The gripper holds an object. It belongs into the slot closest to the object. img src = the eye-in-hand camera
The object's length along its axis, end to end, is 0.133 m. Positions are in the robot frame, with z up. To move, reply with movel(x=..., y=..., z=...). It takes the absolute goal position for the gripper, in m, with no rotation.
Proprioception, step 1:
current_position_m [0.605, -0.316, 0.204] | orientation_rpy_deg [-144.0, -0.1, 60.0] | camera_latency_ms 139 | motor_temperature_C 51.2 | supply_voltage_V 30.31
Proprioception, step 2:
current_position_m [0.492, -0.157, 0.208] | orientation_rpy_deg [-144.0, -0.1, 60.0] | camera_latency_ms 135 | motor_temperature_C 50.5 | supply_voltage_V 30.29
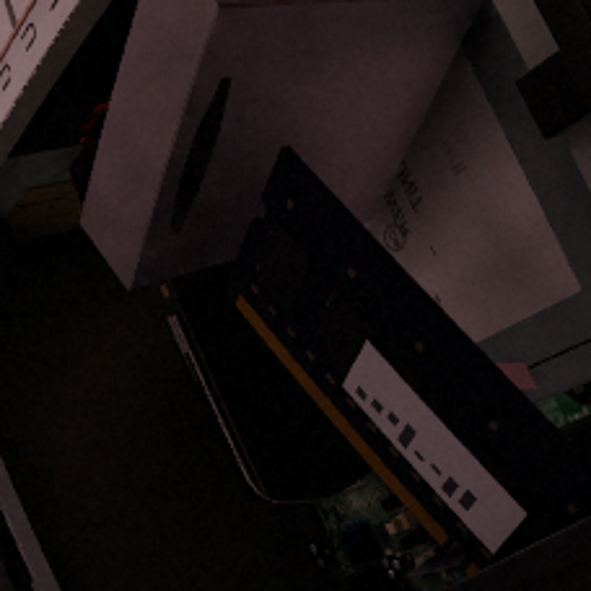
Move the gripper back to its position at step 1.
movel(x=0.605, y=-0.316, z=0.204)
